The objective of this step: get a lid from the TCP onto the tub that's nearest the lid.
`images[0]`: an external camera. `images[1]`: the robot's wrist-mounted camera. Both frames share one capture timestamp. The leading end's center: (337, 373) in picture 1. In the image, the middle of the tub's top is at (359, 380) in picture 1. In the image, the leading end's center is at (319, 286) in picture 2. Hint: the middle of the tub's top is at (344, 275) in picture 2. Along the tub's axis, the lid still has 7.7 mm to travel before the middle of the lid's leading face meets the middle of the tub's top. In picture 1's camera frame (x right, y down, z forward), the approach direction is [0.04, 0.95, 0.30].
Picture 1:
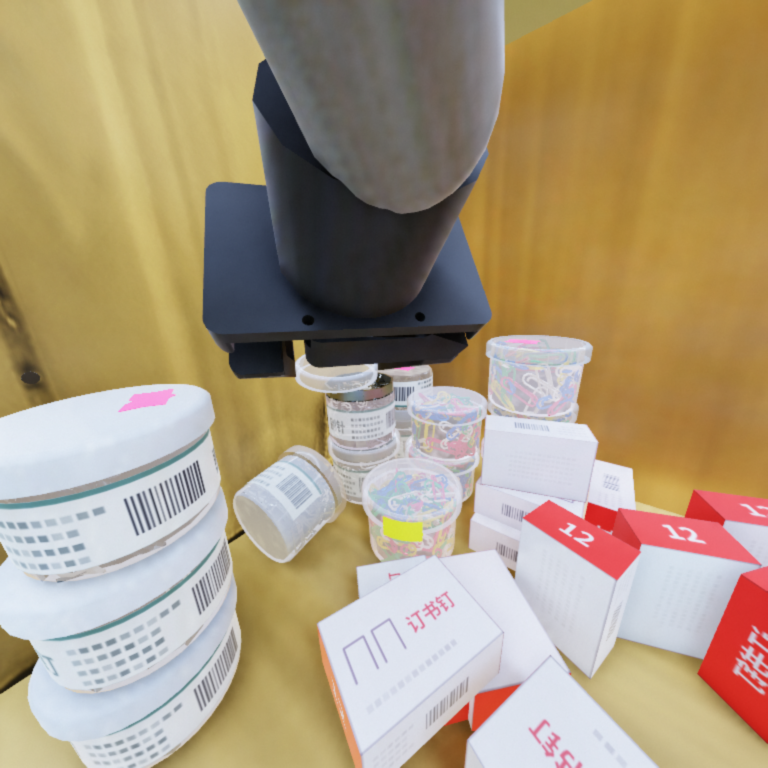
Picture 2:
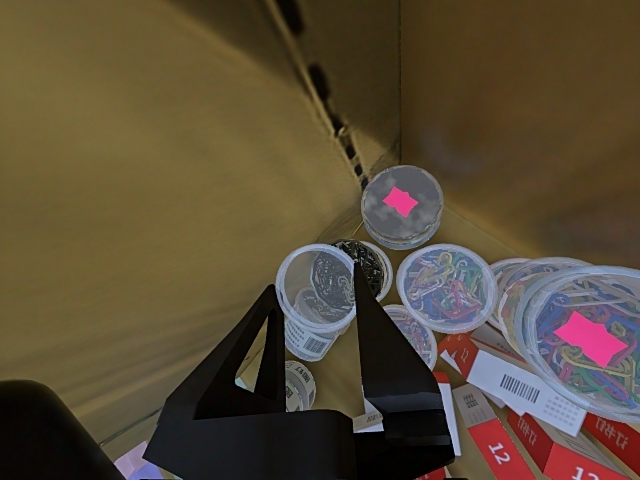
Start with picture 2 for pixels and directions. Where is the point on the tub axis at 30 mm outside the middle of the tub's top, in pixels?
(331, 276)
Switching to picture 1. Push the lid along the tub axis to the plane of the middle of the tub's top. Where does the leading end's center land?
(338, 384)
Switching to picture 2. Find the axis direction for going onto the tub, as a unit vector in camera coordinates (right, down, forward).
[0.33, 0.11, 0.94]
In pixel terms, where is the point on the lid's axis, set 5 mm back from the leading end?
(317, 288)
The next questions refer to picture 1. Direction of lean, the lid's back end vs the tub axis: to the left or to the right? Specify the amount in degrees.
3 deg right
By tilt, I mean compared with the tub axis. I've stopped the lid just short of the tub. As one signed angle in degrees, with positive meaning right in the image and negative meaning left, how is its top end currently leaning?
3°
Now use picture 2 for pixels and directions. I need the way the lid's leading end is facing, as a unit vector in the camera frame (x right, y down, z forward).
[0.26, -0.06, 0.96]
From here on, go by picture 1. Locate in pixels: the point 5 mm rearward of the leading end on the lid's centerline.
(336, 367)
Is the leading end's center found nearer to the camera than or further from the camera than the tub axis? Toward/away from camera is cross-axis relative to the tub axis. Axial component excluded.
Nearer
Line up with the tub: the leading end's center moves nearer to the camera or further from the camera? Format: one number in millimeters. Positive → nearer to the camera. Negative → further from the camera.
-5.7
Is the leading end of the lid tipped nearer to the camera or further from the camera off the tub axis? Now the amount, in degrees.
10 deg further
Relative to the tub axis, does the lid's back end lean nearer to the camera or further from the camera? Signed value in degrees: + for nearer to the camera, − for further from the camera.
+10
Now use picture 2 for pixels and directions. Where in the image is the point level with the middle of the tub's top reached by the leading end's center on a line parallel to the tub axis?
(323, 285)
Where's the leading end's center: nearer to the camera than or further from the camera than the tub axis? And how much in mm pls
15.7 mm further
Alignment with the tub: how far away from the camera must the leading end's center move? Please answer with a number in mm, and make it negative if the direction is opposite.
-15.7
